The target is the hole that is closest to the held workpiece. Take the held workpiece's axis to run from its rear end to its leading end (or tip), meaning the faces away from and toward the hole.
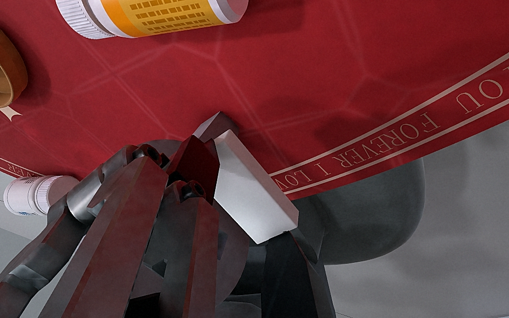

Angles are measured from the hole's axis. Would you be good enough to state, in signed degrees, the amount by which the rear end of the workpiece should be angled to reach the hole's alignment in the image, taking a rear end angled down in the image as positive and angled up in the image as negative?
+6°
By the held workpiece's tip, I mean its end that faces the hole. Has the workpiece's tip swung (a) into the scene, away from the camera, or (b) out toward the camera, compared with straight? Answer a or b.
b
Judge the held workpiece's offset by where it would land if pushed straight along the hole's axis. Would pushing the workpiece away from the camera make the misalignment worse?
Yes
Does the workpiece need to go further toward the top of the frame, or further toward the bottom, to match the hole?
Further toward the bottom
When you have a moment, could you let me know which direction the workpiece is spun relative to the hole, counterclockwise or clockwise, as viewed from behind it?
Clockwise
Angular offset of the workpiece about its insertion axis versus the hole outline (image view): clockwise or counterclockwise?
clockwise
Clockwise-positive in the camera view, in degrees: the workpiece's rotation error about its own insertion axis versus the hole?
11°
